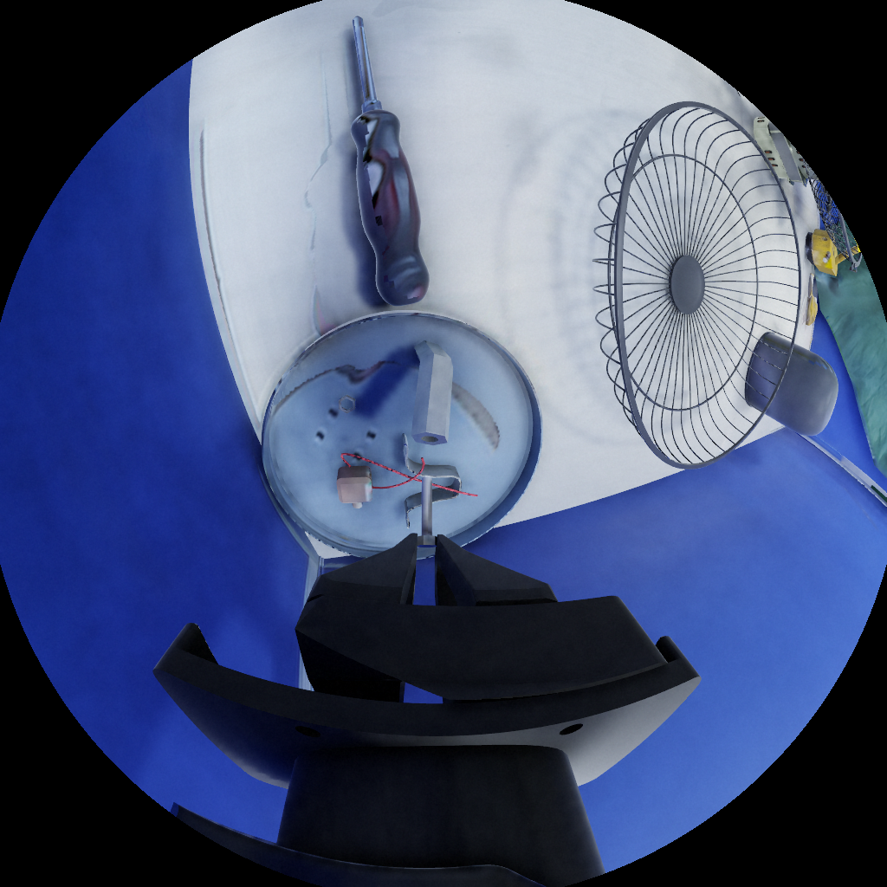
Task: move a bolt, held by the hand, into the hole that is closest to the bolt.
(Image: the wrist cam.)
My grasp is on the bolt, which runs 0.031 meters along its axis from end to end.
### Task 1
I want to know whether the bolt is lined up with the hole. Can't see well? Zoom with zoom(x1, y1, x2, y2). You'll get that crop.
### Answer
zoom(320, 420, 460, 560)
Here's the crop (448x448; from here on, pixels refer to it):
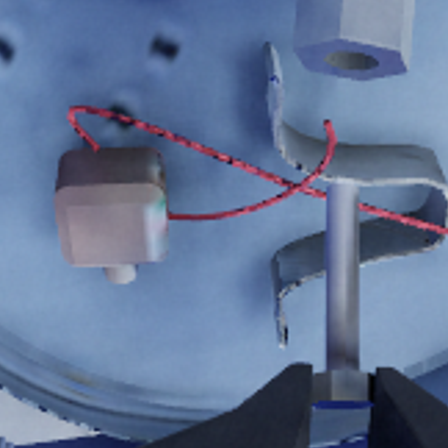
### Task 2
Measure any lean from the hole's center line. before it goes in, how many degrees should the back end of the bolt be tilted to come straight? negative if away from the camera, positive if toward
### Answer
-7.4°
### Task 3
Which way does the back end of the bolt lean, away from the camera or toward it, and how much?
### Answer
Toward the camera, 7.4 degrees.
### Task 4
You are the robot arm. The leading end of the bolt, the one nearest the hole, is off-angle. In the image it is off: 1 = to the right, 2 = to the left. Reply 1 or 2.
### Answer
2
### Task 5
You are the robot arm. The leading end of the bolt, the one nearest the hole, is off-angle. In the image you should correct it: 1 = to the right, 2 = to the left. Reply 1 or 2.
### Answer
1
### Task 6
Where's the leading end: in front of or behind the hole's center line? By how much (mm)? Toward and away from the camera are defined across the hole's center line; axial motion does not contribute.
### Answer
0.2 mm behind
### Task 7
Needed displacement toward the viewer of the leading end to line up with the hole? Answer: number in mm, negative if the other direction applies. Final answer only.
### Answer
0.2
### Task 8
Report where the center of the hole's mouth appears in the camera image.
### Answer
(351, 61)
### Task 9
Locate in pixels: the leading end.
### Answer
(342, 188)
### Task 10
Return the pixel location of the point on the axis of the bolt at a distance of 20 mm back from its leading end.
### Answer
(342, 325)
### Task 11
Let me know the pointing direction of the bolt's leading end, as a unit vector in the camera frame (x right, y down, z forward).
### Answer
[-0.02, -0.90, 0.44]
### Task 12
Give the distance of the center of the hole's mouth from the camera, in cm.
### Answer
15.1 cm
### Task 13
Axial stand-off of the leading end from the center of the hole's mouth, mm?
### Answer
19.3 mm
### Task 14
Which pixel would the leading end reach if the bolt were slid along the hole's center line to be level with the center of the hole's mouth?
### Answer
(353, 61)
